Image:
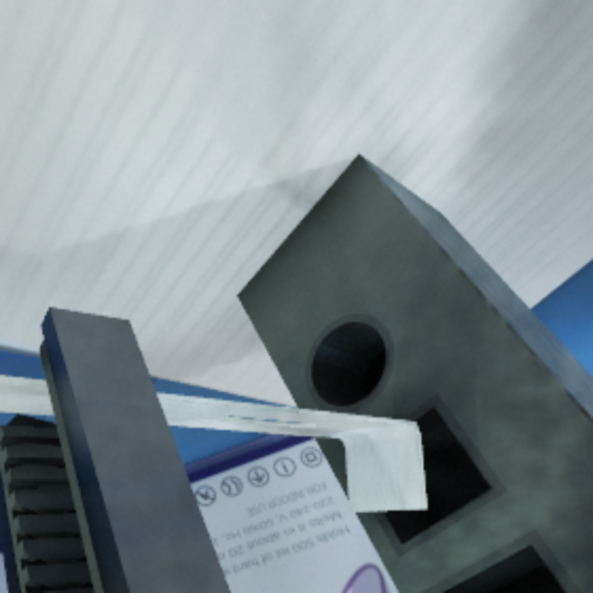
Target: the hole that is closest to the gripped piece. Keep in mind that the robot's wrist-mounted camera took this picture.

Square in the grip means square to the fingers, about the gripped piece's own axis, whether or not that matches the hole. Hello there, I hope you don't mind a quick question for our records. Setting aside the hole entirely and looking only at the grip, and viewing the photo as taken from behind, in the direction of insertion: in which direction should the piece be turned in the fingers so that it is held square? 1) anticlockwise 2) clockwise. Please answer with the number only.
1

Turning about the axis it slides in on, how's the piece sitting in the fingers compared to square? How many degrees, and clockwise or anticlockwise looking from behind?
26 degrees clockwise

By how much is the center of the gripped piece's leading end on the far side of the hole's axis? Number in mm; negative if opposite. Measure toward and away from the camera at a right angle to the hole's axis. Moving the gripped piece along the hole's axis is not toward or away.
+0.8

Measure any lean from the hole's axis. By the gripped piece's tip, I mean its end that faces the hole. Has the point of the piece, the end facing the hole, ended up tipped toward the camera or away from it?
Toward the camera

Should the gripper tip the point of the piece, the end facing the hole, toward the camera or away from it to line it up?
Away from it

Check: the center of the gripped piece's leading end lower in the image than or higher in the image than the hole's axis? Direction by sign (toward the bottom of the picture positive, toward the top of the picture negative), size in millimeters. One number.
0.0

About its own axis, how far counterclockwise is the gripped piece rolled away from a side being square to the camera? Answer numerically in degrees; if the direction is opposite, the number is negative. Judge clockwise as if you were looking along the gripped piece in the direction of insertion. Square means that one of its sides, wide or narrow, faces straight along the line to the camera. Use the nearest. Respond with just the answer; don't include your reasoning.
+8

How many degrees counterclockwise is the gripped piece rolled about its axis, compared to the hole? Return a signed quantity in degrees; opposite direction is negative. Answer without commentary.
-30

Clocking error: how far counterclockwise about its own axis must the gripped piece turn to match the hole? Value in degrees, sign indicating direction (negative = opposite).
+30

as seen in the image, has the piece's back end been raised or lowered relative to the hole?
it's been lowered.

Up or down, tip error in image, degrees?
Up 5°
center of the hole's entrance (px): (417, 476)
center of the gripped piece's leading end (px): (384, 469)
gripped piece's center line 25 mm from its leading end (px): (300, 465)
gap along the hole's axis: 12.8 mm
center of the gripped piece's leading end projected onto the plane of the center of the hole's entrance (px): (414, 475)
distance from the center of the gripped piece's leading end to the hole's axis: 0.8 mm
